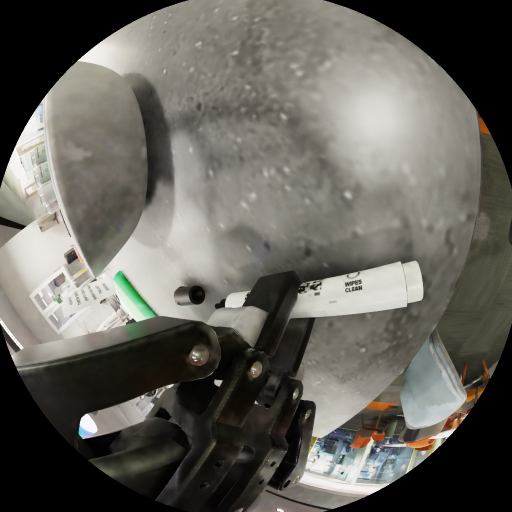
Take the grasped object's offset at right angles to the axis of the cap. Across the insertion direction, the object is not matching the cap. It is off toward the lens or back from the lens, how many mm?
Toward the lens, 2.4 mm.
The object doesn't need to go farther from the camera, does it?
Yes, it does.
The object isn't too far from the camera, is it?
No, it isn't.
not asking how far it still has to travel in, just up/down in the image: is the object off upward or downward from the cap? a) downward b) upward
a
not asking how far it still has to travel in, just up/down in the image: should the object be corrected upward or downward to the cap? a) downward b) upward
b
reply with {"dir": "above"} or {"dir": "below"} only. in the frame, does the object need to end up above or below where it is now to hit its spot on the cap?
{"dir": "above"}
